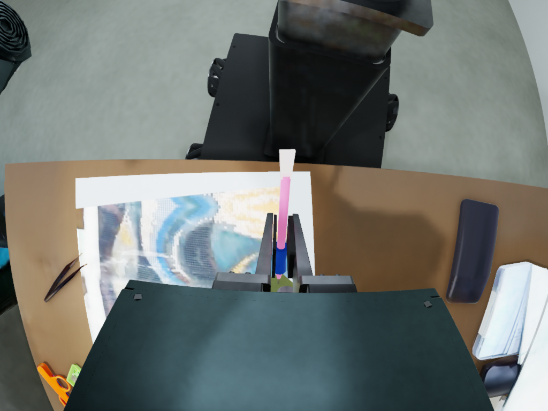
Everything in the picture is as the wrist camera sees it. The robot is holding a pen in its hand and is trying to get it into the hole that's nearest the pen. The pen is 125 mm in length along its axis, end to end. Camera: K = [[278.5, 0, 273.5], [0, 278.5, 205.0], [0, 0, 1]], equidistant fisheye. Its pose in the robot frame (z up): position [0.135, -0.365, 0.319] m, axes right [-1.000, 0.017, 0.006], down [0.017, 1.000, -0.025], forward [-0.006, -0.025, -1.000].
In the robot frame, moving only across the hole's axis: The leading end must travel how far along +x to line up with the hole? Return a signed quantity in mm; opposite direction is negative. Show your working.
Move right ≈ 8.5 mm, along [-0.99, 0.09, 0.06]
Move farther from the camera ≈ 4.2 mm, along [-0.09, -0.42, -0.90]
x: 8.5 × -0.99 + 4.2 × -0.09 = -8.8 mm
Answer: -8.8

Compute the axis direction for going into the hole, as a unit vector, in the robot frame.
[0.05, 0.90, -0.42]

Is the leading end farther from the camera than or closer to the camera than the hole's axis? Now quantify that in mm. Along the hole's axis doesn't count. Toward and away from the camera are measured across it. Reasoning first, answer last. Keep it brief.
Leading end at (278, 283), hole at (287, 292)
Gap along the axis ≈ 13.4 mm
Pushed straight in, it lands at (277, 294)
Its miss has a component of 3.1 px closer to the camera
Scale that way ≈ 0.72 px/mm
Offset = 3.1 / 0.72 = 4.3 mm
Answer: Closer, 4.3 mm

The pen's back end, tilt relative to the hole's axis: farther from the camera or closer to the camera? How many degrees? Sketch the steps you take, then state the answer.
If it were straight, the pen would be seen about 51° from end-on
It's seen about 37° from end-on
Its back end leans 51 - 37 = 14° closer to the camera, so its leading end points farther from the camera
Answer: Closer, 14 deg

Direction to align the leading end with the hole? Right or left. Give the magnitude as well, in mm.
Right, 8.5 mm

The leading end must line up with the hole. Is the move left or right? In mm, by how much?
Right, 8.5 mm

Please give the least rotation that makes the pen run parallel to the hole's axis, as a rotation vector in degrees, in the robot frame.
[13, -1, 0]

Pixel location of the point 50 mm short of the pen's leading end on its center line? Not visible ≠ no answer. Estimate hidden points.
(281, 242)

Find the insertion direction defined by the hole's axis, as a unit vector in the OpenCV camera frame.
[-0.04, 0.92, 0.40]

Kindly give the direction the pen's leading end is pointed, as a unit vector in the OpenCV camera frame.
[-0.03, 0.80, 0.60]

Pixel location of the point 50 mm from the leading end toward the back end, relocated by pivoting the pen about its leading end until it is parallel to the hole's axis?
(281, 233)

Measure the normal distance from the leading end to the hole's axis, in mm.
9.5 mm

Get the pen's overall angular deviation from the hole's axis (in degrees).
13 deg
